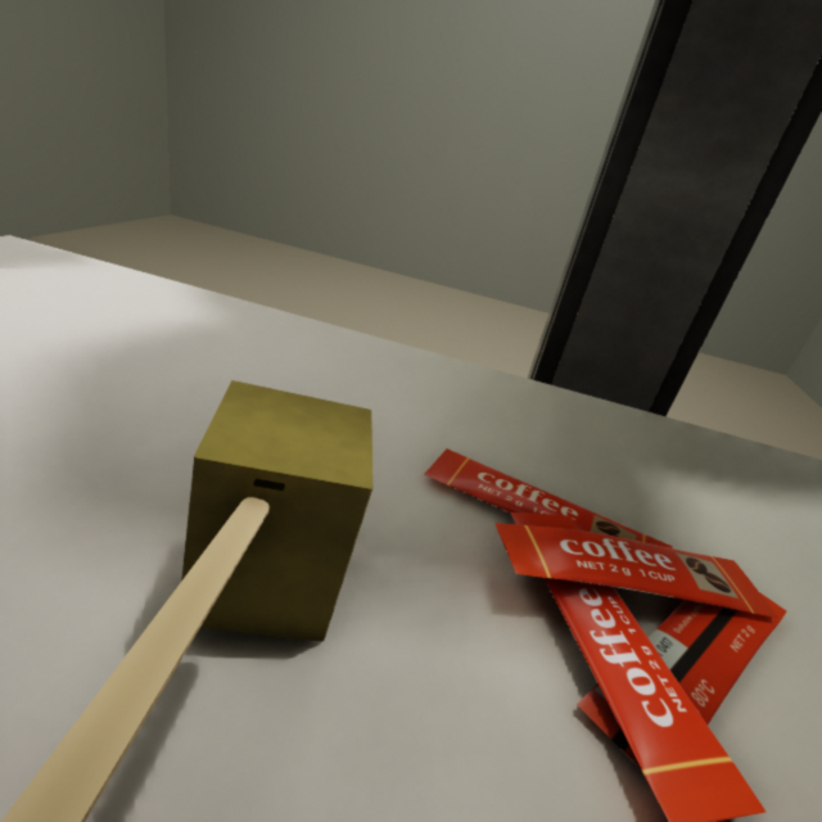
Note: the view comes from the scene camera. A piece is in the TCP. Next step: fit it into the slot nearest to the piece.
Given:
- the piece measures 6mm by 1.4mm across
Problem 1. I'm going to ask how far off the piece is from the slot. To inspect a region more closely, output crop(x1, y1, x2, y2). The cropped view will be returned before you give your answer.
crop(120, 440, 330, 650)
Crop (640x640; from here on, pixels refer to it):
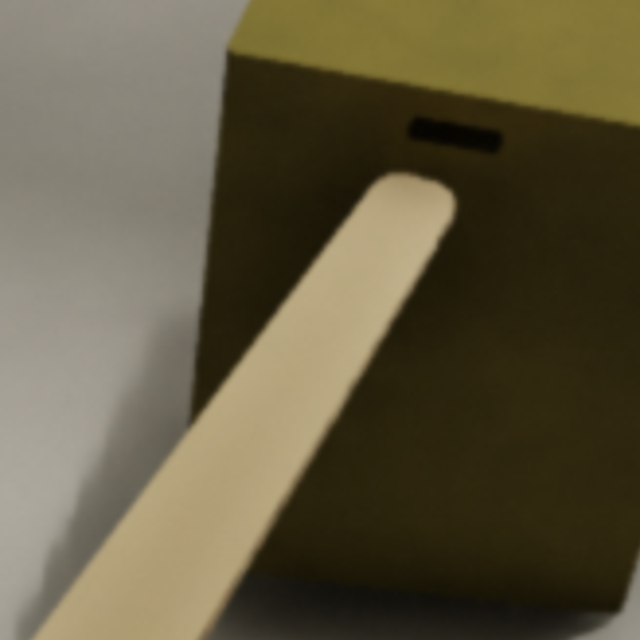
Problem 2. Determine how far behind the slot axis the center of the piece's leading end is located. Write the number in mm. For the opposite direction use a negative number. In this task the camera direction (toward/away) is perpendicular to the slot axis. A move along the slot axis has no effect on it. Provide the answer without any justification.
3
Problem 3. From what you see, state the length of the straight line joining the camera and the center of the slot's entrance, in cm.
11.5 cm
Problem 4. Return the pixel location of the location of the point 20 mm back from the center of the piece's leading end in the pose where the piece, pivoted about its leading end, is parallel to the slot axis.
x=362, y=409
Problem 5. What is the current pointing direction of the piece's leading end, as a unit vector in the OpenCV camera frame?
[-0.02, -0.23, 0.97]
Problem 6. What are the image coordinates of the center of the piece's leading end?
x=423, y=187
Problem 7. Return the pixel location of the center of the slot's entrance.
x=454, y=135
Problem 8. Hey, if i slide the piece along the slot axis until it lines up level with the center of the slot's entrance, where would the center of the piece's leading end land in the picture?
x=428, y=167
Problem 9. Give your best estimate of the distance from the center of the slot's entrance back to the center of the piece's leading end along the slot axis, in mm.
2
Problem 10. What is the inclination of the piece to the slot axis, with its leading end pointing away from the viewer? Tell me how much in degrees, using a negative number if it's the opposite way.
15
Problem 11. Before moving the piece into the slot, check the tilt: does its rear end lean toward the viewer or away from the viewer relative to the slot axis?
toward
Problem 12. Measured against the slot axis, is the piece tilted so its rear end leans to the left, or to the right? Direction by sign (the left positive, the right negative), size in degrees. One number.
8
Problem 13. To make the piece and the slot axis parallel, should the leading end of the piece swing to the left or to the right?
left
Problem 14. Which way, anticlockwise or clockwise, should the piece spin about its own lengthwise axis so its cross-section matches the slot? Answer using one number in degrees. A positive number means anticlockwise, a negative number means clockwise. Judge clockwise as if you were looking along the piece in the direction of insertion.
4
